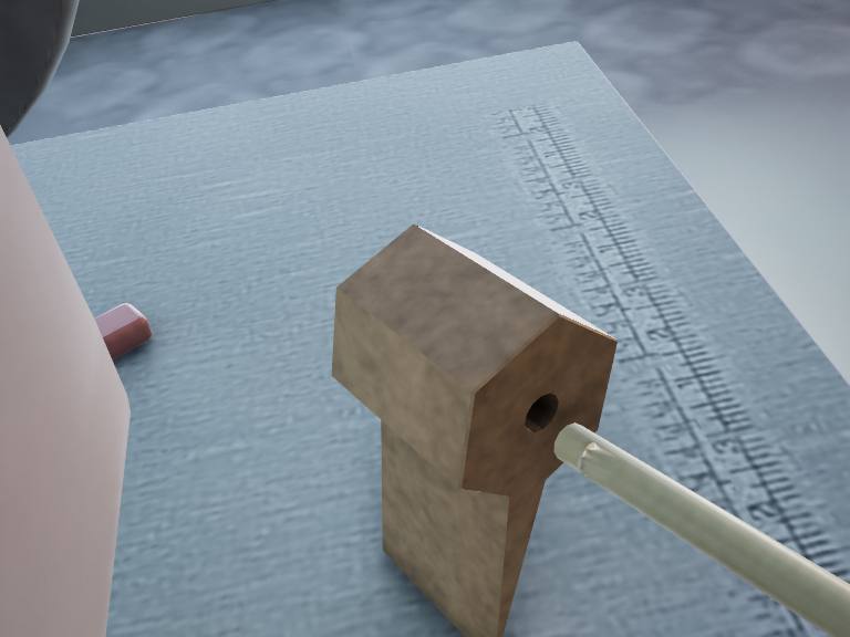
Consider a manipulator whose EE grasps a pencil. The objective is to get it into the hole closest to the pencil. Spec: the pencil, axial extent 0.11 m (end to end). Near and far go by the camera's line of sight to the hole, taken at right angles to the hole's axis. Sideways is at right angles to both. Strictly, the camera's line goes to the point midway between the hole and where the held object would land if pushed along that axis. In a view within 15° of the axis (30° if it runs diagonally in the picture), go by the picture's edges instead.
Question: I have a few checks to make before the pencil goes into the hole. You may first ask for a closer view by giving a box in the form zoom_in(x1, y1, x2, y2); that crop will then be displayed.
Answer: zoom_in(460, 340, 700, 580)
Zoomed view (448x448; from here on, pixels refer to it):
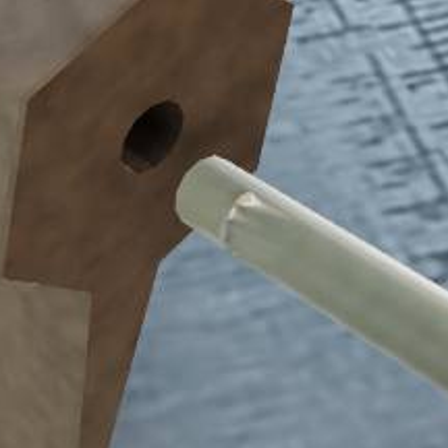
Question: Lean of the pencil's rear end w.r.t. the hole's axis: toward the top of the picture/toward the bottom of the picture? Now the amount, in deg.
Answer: 4° up
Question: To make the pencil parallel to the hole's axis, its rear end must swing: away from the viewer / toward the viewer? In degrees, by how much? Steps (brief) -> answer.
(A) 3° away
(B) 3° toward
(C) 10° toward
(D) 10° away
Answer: If it were straight, the pencil would be seen about 59° from end-on
It's seen about 49° from end-on
Its rear end leans 59 - 49 = 10° toward the viewer, so its leading end points away from the viewer
Answer: D
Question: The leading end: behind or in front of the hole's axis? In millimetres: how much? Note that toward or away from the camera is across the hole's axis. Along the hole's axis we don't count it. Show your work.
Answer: Leading end at x=204, y=191, hole at x=152, y=137
Gap along the axis ≈ 11.1 mm
Pushed straight in, it lands at x=128, y=135
Its miss has a component of 20.5 px toward the viewer
Scale that way ≈ 5.31 px/mm
Offset = 20.5 / 5.31 = 3.9 mm
Answer: 3.9 mm in front
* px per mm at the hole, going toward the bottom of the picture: 9.5
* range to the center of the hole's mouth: 18.7 cm
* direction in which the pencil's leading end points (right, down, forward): [-0.54, -0.31, 0.79]
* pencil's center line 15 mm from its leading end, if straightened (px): x=317, y=274
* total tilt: 11°
